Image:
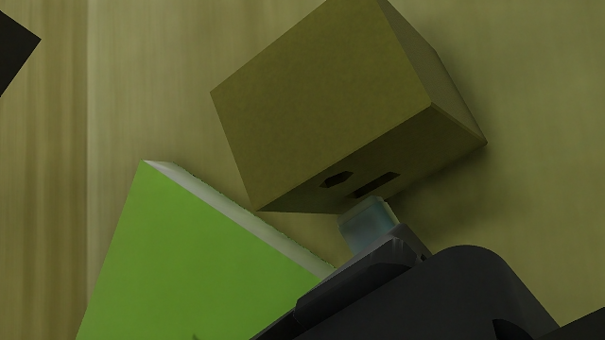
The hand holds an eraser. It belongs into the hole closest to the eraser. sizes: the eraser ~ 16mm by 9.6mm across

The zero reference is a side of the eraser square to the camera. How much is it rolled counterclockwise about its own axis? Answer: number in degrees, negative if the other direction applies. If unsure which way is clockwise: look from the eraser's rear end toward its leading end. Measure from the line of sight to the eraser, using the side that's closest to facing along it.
14.3
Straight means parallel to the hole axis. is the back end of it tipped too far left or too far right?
right
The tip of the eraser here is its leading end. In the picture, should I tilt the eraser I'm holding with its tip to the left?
No
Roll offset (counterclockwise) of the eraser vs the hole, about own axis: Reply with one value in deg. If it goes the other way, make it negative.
-6.1
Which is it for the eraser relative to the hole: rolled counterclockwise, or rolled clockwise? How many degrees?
Clockwise, 6.1°
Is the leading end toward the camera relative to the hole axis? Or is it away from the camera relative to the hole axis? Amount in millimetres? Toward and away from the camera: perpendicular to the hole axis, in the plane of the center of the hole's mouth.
Away, 4.3 mm
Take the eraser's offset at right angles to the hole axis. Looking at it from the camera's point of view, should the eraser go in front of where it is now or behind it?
front
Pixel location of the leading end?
(357, 207)
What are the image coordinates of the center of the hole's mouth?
(372, 185)
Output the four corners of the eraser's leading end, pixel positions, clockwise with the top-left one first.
(333, 219), (373, 193), (381, 195), (343, 220)
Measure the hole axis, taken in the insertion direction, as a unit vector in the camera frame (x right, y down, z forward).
[-0.37, -0.87, 0.32]
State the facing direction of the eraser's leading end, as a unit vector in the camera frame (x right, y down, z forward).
[-0.48, -0.82, 0.32]
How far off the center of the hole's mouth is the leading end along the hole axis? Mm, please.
3.4 mm
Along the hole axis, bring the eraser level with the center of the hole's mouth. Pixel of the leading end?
(353, 197)
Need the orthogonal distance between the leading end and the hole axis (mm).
8.2 mm
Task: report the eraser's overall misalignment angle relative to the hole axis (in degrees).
7.0°
